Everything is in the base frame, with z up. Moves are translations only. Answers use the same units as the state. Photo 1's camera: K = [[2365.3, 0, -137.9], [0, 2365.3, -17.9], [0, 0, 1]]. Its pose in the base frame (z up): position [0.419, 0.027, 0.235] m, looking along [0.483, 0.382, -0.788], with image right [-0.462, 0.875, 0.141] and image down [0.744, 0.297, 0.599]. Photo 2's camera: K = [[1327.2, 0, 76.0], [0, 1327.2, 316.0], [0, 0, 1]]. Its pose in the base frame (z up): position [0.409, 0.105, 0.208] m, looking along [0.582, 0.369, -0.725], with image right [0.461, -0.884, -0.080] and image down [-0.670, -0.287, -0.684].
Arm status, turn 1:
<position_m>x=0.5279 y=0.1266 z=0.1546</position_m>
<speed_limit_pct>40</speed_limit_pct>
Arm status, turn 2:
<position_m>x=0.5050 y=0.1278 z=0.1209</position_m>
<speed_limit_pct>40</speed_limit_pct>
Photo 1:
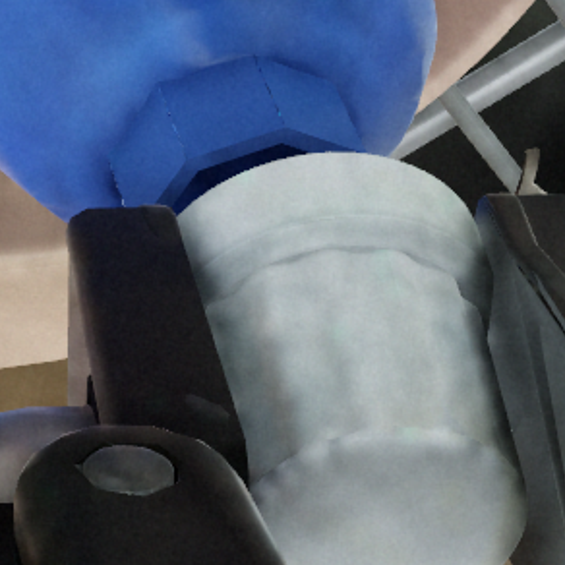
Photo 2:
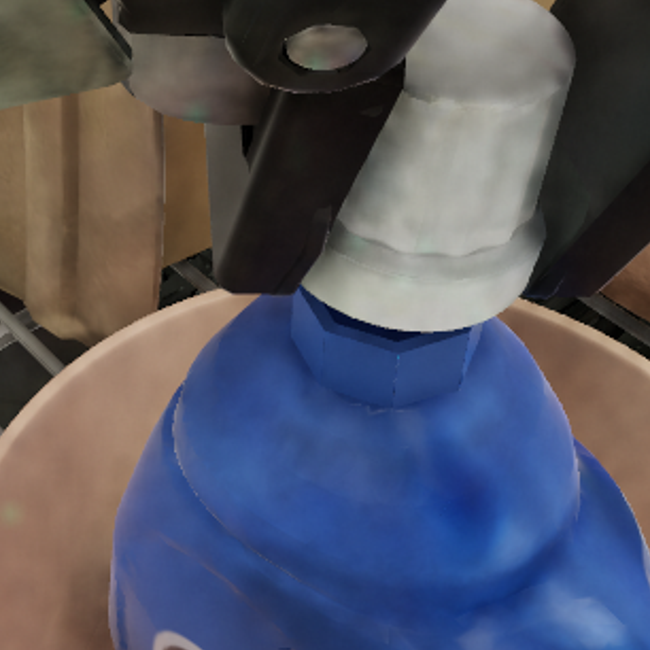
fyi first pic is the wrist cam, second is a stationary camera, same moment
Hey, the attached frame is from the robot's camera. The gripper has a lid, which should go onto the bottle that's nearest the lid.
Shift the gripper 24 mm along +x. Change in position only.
x=0.0240 y=0.0000 z=0.0000

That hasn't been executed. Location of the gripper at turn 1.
x=0.5279 y=0.1266 z=0.1546
